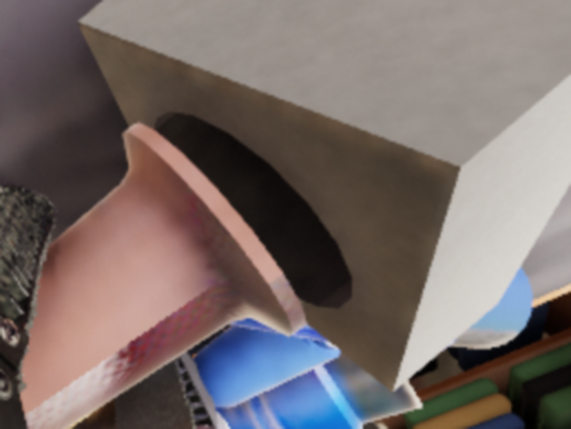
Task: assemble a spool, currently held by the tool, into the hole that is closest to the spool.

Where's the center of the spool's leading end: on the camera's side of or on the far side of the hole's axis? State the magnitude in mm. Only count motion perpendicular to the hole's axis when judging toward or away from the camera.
Camera's side, 3 mm
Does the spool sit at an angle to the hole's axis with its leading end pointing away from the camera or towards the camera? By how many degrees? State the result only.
Towards, 6°
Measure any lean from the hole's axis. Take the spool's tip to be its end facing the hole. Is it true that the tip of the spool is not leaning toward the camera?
No
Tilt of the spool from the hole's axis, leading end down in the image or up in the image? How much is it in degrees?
Down, 4°
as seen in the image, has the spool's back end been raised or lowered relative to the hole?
it's been raised.
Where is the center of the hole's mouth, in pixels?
[237, 212]
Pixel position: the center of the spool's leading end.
[209, 223]
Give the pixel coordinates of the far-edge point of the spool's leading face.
[198, 234]
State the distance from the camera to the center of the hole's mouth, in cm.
14.6 cm
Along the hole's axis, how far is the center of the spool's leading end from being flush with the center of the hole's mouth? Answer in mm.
10 mm
